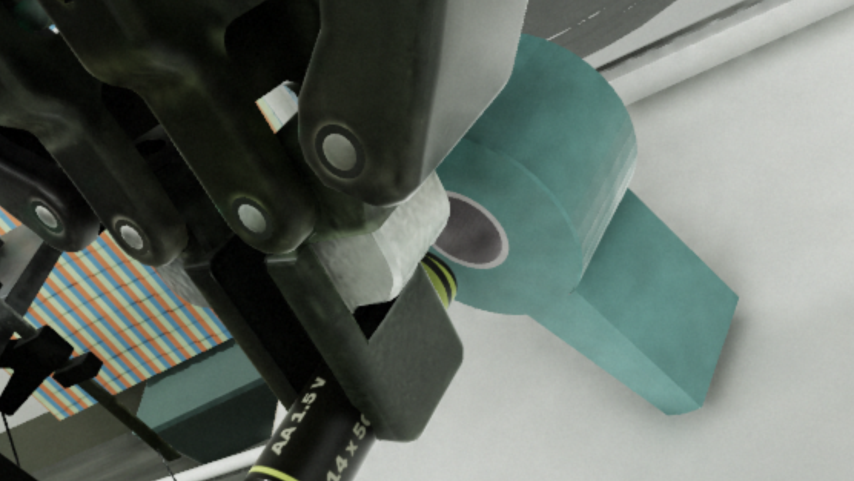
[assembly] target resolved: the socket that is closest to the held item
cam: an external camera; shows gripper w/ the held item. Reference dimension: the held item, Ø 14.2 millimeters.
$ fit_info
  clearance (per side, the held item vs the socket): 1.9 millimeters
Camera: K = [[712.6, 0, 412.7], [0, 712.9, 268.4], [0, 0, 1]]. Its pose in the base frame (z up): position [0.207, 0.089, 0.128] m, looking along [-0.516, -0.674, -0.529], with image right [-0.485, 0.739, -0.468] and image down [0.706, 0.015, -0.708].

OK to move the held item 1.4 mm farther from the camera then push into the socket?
Not yet. Tilt the held item's rear end 3 degrees left and 5 degrees farther from the camera, pivoting on its leading end. Then make that move, and guide it straight in.
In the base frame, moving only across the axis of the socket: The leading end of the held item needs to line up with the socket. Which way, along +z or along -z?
-z
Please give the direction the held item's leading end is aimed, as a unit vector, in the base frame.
[-1.00, -0.09, -0.02]
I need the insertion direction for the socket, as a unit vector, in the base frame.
[-1.00, 0.00, 0.00]
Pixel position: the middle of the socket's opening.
(459, 231)
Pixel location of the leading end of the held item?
(426, 268)
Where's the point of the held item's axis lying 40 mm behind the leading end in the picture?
(319, 448)
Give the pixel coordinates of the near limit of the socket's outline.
(475, 207)
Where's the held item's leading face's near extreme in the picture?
(439, 249)
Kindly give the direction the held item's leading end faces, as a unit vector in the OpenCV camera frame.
[0.42, -0.69, 0.59]
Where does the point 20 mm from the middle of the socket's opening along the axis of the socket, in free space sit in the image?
(410, 305)
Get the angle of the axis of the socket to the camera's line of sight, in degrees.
54 degrees
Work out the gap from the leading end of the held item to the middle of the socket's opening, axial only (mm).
12.3 mm
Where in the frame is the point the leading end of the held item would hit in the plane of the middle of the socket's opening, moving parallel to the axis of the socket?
(456, 223)
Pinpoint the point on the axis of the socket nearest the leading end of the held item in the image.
(430, 275)
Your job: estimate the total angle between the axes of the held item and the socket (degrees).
5 degrees
